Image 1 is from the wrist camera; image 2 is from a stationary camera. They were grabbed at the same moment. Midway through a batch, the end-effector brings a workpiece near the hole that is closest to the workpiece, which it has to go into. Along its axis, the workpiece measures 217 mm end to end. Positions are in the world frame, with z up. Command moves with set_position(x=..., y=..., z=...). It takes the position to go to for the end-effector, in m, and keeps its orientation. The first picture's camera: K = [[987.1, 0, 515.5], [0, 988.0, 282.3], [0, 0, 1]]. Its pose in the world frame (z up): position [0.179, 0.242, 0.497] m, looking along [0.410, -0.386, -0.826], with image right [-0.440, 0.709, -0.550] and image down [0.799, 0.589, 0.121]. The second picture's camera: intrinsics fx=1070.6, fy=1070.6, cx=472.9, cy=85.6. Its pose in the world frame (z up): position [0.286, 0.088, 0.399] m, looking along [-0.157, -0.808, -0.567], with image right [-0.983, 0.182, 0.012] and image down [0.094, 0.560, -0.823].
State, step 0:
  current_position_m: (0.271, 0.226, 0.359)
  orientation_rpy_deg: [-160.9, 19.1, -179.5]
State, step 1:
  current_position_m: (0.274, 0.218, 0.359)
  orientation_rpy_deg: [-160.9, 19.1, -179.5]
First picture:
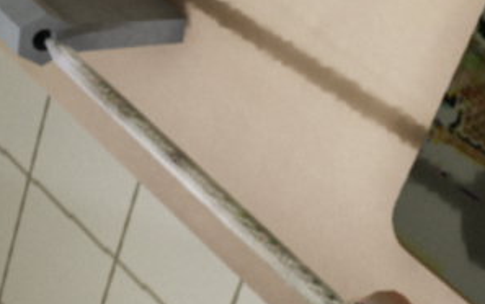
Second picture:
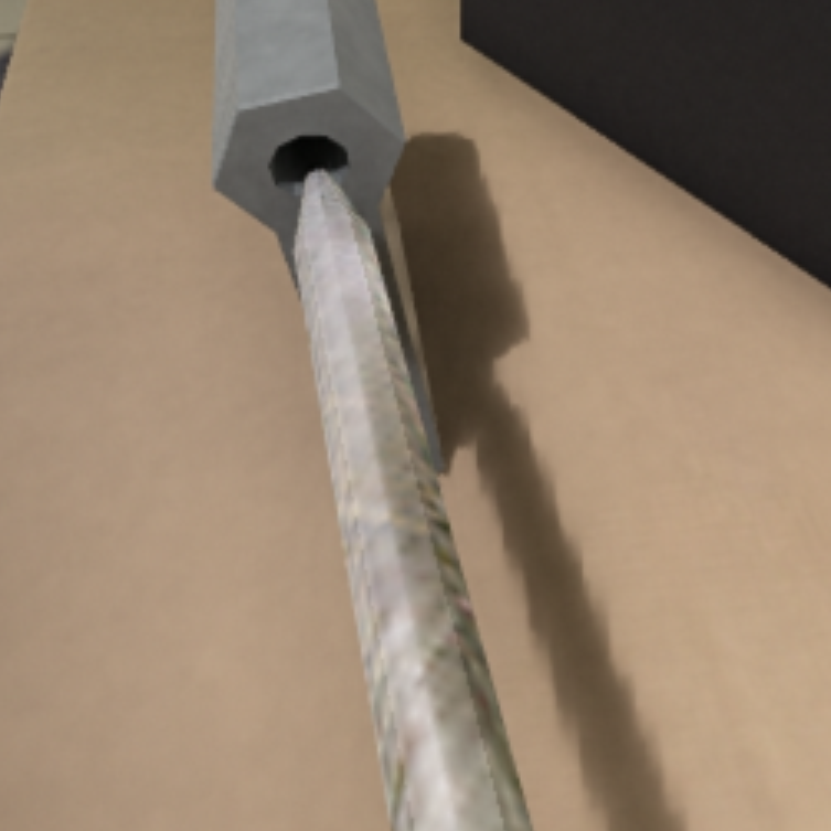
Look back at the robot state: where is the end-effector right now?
(0.274, 0.218, 0.359)
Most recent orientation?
[-160.9, 19.1, -179.5]
